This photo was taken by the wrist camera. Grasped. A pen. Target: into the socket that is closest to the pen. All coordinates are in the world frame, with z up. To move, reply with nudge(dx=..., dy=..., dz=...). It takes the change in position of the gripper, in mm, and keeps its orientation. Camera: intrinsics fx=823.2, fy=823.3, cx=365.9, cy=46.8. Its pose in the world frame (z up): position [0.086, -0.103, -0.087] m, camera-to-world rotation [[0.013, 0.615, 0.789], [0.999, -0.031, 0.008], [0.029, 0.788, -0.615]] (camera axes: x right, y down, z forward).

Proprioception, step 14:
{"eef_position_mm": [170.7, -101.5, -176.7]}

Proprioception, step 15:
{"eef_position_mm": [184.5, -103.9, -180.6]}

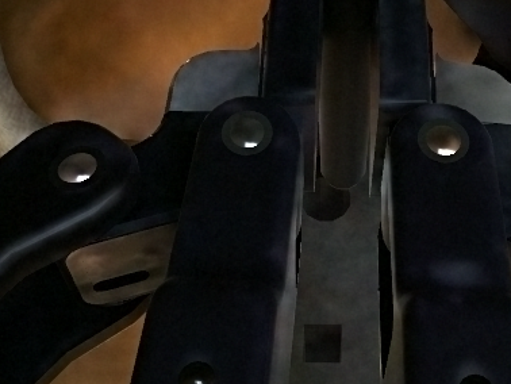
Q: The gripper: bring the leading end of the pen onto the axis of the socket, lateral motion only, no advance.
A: nudge(dx=-0.2, dy=-4.2, dz=2.4)
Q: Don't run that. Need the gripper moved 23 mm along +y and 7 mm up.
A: nudge(dx=0.0, dy=23.0, dz=7.0)
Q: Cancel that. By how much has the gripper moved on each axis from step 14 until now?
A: [13.8, -2.4, -3.9]
